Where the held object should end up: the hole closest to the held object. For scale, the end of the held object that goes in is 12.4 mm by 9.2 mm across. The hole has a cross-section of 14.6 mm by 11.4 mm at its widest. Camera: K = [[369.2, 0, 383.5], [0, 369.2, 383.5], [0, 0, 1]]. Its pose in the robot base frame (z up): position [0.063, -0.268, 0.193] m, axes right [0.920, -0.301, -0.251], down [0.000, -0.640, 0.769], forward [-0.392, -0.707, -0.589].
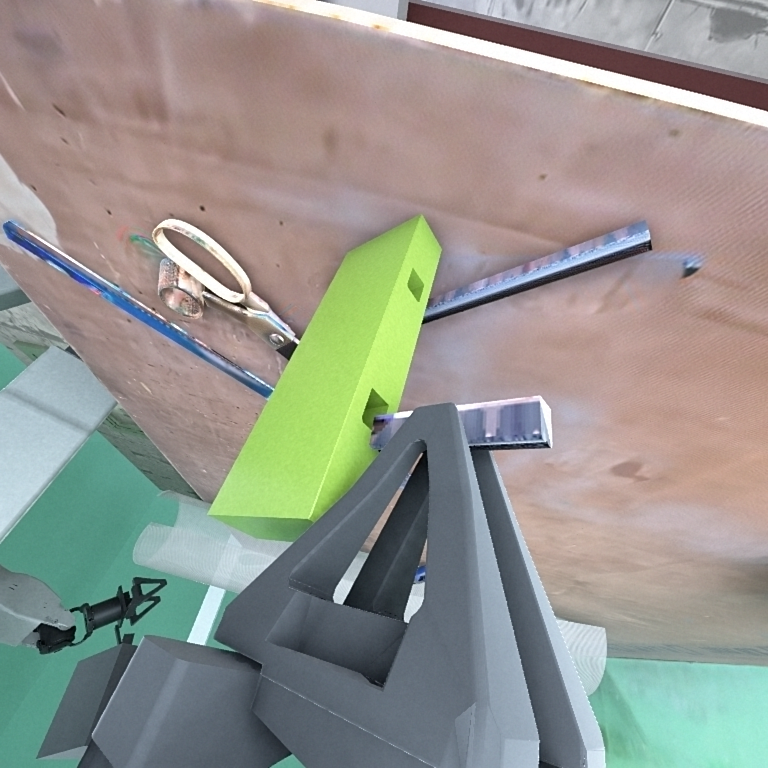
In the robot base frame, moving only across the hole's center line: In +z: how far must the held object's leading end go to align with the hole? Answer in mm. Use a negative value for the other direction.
-7.1

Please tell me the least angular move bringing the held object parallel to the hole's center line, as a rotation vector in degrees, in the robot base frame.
[0, 1, 0]

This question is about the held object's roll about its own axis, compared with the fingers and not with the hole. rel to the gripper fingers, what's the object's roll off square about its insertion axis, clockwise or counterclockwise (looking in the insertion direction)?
counterclockwise

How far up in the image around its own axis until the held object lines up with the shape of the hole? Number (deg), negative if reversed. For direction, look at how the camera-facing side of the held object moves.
+12

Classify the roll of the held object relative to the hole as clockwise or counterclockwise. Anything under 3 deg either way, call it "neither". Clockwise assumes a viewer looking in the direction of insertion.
Counterclockwise

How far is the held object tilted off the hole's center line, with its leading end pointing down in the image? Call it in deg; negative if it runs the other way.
-1

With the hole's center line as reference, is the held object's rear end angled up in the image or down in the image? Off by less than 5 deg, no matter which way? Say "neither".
neither

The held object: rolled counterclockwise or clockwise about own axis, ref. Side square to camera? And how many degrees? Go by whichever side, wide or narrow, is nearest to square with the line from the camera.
Clockwise, 24 deg

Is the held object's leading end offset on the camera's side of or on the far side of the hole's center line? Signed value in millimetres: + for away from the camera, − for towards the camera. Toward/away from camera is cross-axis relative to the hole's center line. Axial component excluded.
-0.7

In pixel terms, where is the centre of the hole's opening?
[375, 412]

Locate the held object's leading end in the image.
[379, 435]

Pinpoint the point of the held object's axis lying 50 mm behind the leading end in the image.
[519, 421]

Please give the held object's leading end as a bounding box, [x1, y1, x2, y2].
[368, 416, 389, 455]

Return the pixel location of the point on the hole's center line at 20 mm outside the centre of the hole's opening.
[422, 404]

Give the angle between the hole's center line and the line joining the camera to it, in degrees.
53 deg

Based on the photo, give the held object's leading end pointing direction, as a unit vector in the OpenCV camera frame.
[-0.78, 0.17, 0.60]

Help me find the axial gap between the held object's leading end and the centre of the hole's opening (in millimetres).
0.7 mm

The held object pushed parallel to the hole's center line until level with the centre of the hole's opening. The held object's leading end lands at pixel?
[378, 436]

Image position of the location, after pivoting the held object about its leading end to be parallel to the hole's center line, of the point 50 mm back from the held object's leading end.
[520, 417]

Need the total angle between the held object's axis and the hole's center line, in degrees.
2 deg
